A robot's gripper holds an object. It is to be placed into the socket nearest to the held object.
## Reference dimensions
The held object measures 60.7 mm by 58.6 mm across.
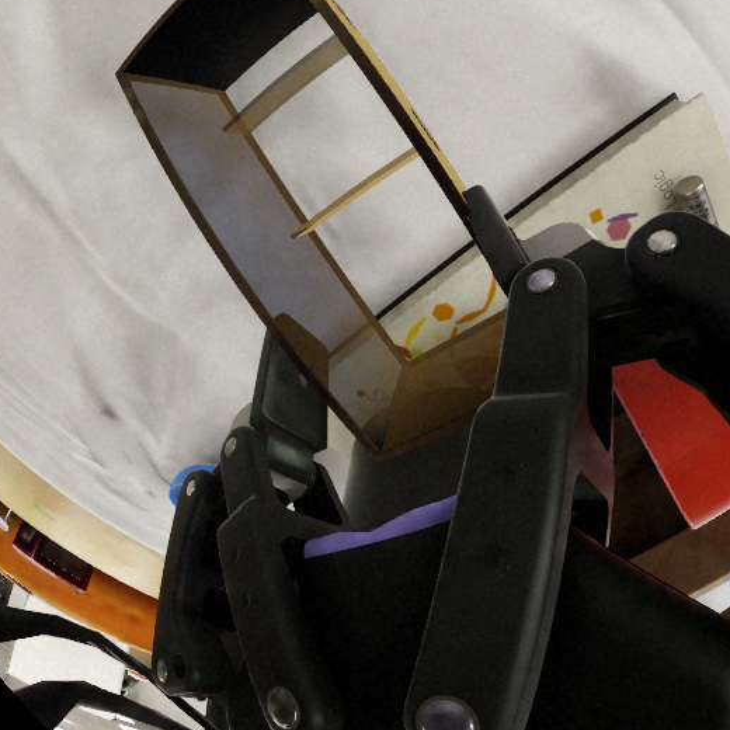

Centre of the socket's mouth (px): (630, 505)
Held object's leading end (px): (466, 373)
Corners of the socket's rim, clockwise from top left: (570, 489), (656, 439), (699, 521), (598, 573)
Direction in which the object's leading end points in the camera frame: [0.53, 0.80, 0.28]
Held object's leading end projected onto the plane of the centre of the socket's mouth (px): (612, 501)
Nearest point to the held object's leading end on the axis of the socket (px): (492, 374)
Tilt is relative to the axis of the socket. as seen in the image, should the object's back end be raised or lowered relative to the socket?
it should be lowered.
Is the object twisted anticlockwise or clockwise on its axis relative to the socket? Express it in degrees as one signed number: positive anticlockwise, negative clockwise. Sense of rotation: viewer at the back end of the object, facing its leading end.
0
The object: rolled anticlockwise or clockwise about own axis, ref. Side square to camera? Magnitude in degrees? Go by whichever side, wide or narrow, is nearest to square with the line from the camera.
Clockwise, 17°
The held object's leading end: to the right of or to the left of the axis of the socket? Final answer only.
Left
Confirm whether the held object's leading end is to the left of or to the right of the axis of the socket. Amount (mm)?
Left, 9.8 mm
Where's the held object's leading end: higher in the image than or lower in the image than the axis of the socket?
Higher
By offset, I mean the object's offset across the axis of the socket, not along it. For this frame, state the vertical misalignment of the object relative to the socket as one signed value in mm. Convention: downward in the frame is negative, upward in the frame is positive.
+7.0 mm
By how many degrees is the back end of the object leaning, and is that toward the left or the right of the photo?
6°, toward the right.
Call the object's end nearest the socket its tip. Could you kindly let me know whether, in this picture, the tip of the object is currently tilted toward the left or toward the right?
The tip is tilted toward the left.
